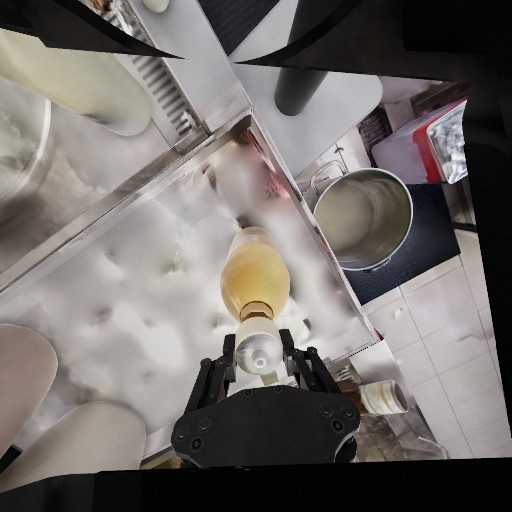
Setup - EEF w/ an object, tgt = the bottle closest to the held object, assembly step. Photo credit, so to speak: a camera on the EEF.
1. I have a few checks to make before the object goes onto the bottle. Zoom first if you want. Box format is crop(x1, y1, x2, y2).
crop(200, 280, 300, 380)
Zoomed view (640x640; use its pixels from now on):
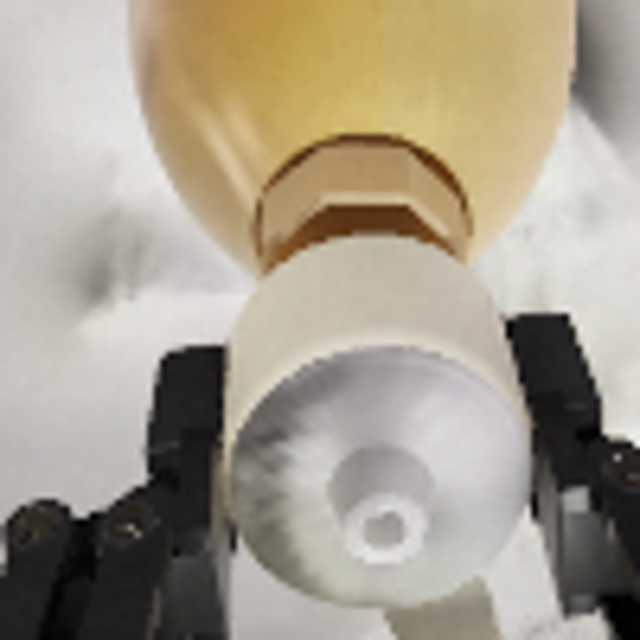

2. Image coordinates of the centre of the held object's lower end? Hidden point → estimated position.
x=368, y=357

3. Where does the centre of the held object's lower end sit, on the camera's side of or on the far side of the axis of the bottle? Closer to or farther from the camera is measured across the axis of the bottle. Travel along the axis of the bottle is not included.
Far side

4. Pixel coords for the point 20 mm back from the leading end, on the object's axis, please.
x=377, y=459

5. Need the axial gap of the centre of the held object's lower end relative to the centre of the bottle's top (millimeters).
12.5

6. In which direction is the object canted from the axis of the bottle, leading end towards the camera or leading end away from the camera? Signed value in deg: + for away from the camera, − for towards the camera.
5

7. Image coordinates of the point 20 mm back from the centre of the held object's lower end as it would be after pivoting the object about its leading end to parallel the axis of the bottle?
x=377, y=472

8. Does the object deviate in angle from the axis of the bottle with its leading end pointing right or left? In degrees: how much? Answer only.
0°

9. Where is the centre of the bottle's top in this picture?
x=363, y=285

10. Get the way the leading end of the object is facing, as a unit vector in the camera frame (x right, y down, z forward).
[-0.04, -0.21, 0.98]

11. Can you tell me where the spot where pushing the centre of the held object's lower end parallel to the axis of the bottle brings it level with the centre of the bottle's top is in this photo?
x=364, y=297
